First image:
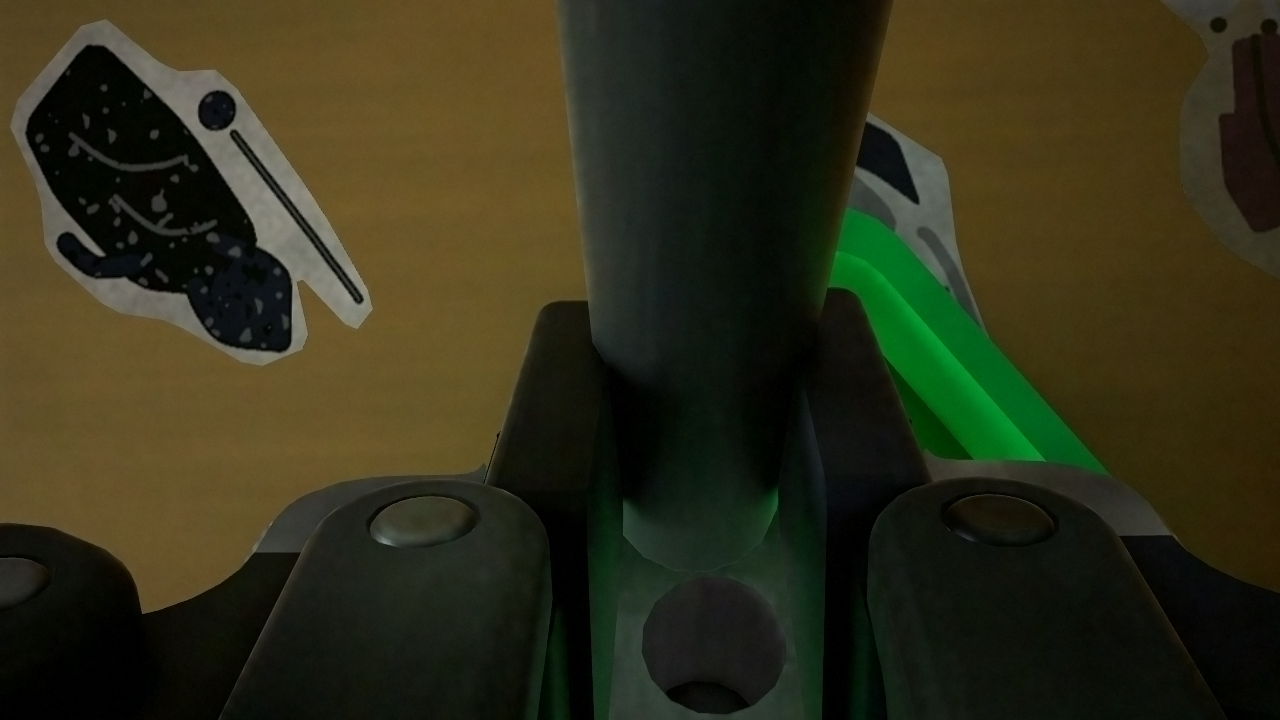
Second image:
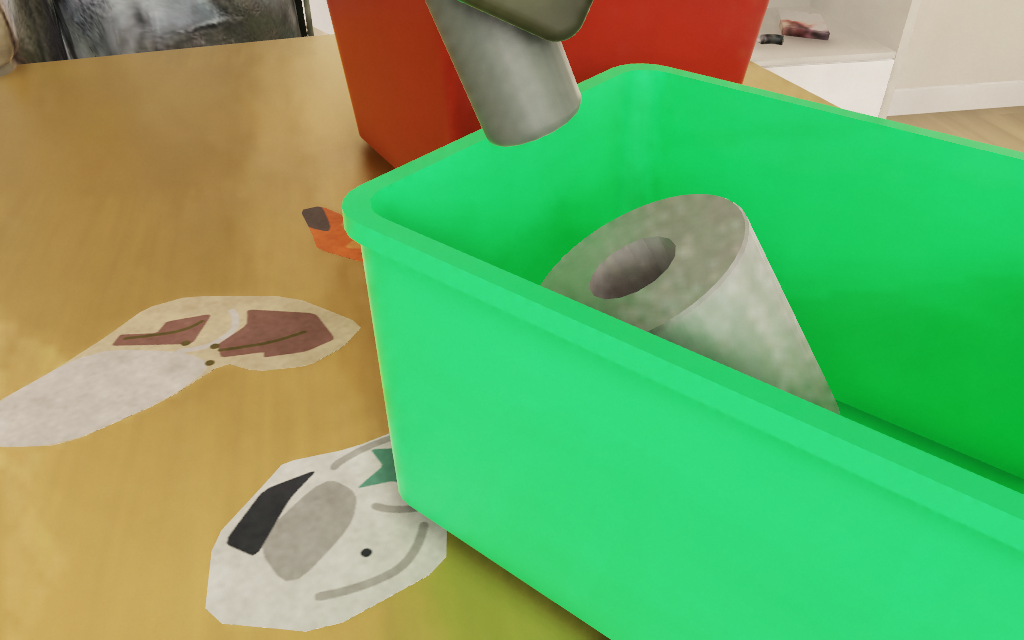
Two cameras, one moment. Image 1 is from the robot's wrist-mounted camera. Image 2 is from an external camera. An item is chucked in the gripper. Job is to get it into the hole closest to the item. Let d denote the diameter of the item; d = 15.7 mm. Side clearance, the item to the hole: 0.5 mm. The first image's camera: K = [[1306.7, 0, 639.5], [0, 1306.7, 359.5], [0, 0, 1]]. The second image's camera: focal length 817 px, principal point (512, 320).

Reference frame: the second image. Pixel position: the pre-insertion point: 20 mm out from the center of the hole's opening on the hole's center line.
(577, 175)
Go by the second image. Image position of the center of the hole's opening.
(631, 267)
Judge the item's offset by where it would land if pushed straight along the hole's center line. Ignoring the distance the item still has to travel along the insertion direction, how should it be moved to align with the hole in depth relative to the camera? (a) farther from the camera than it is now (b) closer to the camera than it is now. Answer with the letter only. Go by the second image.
a
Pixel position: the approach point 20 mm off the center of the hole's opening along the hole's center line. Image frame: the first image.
(723, 569)
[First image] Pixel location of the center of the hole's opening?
(714, 643)
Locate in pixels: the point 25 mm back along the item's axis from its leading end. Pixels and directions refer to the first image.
(699, 388)
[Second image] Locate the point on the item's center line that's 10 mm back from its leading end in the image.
(511, 65)
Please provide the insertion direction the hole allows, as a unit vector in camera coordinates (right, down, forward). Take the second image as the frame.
[0.51, 0.73, 0.46]
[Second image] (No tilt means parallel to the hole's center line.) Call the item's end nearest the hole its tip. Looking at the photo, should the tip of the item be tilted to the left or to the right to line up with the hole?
To the right.
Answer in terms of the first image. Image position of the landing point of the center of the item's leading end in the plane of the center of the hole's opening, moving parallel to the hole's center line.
(683, 627)
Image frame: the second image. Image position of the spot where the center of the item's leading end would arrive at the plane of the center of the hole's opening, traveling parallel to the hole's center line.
(628, 280)
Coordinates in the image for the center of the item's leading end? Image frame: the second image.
(536, 125)
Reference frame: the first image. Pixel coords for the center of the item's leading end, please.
(693, 497)
